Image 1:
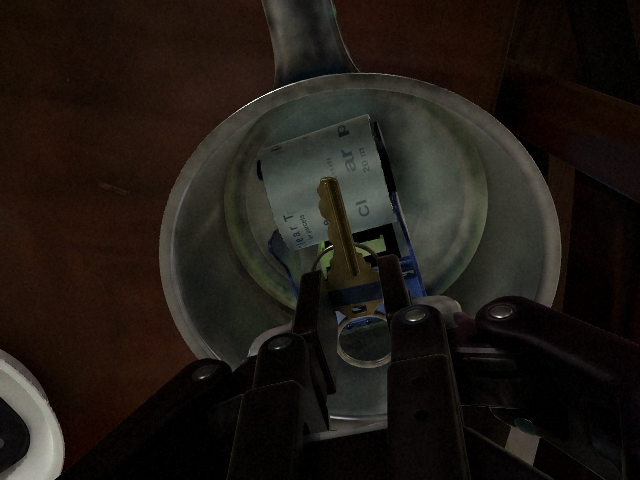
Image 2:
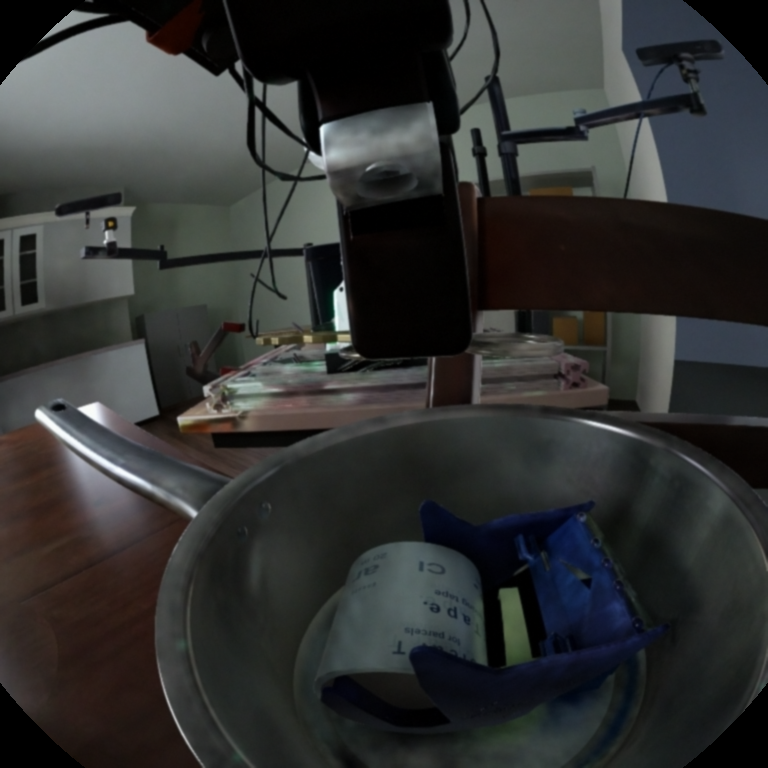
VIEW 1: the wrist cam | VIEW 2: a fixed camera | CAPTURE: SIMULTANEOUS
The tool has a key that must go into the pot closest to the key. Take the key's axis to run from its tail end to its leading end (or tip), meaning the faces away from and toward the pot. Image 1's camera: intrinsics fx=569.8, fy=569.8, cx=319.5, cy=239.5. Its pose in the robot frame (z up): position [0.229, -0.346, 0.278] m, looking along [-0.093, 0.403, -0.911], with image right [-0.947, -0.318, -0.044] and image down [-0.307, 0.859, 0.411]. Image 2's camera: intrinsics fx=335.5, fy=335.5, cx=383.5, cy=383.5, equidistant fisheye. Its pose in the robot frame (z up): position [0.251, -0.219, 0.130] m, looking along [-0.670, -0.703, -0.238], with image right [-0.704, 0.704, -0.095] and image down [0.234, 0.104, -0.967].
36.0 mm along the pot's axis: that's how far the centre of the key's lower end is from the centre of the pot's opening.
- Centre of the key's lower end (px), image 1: x=358, y=305
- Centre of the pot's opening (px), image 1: x=356, y=277
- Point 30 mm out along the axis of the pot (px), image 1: x=357, y=319
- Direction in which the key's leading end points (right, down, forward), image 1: [0.02, -0.45, 0.89]
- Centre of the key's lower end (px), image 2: x=451, y=352
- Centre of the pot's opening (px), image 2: x=493, y=503
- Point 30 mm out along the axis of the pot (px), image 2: x=496, y=380
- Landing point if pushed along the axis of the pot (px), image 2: x=455, y=499
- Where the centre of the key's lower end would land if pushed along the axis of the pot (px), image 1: x=356, y=256
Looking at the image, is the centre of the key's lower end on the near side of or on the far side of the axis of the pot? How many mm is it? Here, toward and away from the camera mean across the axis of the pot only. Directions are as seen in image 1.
Near side, 9 mm
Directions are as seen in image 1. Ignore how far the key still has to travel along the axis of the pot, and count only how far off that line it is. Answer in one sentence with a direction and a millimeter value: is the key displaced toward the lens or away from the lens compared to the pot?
It is displaced 9 mm toward the lens.
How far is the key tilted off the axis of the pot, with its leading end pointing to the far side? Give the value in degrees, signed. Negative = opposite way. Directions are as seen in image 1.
-3
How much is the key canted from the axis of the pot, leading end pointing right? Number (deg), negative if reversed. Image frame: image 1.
-1
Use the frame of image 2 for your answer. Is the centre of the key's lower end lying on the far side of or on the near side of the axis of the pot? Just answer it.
Far side
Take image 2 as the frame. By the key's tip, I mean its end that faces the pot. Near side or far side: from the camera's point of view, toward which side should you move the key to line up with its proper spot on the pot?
Near side
